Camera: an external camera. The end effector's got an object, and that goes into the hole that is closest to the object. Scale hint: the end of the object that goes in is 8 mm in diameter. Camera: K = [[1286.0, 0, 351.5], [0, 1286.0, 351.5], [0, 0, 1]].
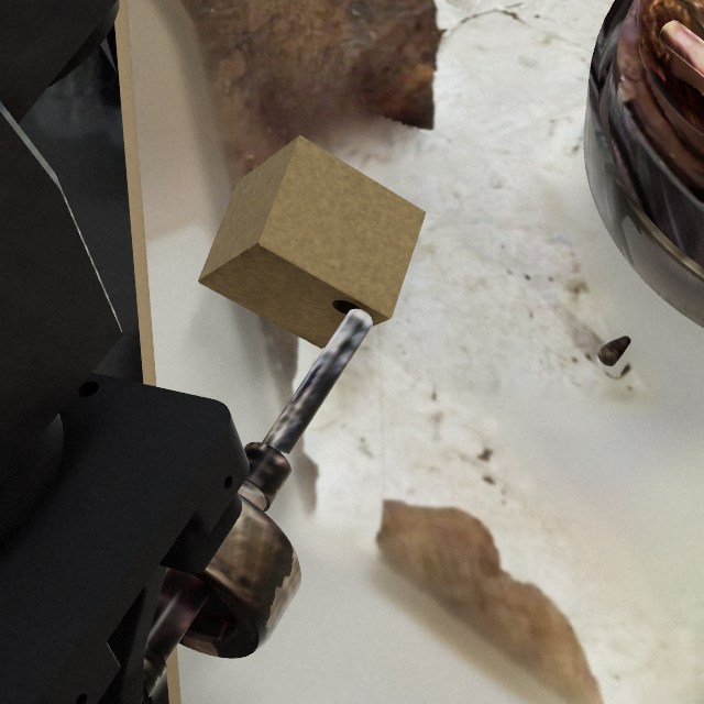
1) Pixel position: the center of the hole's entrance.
(346, 307)

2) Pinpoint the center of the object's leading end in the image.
(361, 317)

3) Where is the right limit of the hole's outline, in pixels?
(361, 312)

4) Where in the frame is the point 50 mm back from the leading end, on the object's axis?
(280, 440)

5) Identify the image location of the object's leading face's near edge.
(365, 309)

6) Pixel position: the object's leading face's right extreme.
(373, 323)

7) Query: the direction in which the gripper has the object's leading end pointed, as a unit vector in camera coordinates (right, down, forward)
[0.43, -0.67, 0.60]

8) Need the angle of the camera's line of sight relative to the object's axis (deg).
51 deg

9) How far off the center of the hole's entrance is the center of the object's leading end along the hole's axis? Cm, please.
0.3 cm

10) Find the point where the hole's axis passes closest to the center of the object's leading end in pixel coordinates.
(343, 317)

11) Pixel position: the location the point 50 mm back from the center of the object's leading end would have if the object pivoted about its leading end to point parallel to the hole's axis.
(308, 475)

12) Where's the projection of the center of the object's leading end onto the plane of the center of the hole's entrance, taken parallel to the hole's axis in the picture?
(365, 307)

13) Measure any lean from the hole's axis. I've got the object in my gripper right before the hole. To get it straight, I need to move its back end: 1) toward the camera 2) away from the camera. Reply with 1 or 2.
2

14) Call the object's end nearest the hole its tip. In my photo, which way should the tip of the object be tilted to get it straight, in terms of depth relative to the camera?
Toward the camera

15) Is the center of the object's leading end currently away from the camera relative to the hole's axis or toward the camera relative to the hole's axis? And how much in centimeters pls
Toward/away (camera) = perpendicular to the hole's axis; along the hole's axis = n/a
Toward, 0.4 cm

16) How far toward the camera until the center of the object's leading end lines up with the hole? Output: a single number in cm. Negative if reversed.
-0.4

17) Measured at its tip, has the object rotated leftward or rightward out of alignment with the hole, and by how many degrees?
Rightward, 11°

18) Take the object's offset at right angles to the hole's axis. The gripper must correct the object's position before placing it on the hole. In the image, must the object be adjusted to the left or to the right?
To the left

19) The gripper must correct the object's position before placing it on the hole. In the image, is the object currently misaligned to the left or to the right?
To the right
